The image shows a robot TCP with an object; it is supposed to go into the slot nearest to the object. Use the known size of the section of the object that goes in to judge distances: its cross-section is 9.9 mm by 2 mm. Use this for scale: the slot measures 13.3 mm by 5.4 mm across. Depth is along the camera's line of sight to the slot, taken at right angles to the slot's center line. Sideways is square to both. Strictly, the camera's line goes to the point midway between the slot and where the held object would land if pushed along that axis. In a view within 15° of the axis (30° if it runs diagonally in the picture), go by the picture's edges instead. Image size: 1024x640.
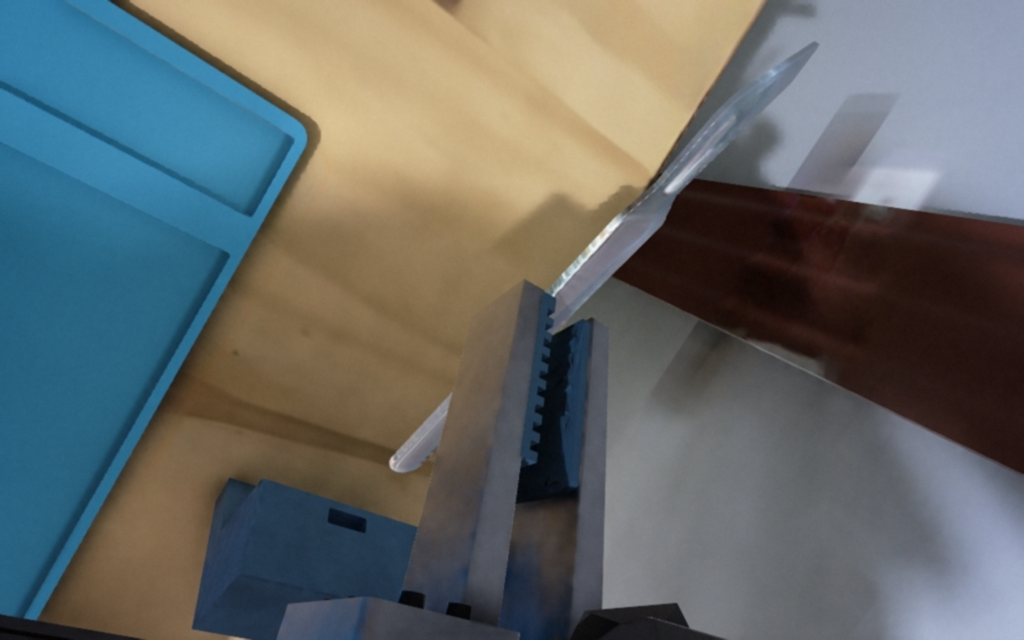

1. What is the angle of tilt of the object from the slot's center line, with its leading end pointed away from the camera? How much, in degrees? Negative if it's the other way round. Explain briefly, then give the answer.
If it were straight, the object would be seen about 49° from end-on
It's seen about 43° from end-on
Its tail end leans 49 - 43 = 6° toward the camera, so its leading end points away from the camera
So: 6

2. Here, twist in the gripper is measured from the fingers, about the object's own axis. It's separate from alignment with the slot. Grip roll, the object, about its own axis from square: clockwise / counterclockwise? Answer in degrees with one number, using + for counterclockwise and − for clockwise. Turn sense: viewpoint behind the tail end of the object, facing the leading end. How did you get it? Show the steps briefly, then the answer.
Across its leading end, its midline runs from (387, 467) to (406, 471)
Square in the fingers, that would run from (387, 466) to (406, 473)
So it's rolled about 10° counterclockwise
So: 10

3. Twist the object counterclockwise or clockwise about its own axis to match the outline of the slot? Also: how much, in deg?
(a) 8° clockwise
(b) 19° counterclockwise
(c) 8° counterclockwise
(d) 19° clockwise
a

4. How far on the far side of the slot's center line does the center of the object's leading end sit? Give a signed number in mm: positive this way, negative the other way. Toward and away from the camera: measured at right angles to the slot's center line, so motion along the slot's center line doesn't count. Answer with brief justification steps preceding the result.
Leading end at (397, 469), slot at (347, 520)
Gap along the axis ≈ 23.3 mm
Pushed straight in, it lands at (359, 510)
Its miss has a component of 15.0 px away from the camera
Scale that way ≈ 2.47 px/mm
Offset = 15.0 / 2.47 = 6.1 mm
So: 6.1

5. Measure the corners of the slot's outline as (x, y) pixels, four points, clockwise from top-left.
(329, 507), (366, 518), (365, 533), (327, 522)

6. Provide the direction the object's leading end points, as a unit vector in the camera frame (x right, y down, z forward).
[-0.60, 0.64, 0.48]

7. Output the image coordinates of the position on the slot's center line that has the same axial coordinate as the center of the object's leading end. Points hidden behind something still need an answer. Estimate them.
(386, 478)

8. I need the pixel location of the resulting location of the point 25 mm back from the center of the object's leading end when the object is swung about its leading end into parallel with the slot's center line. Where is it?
(443, 420)
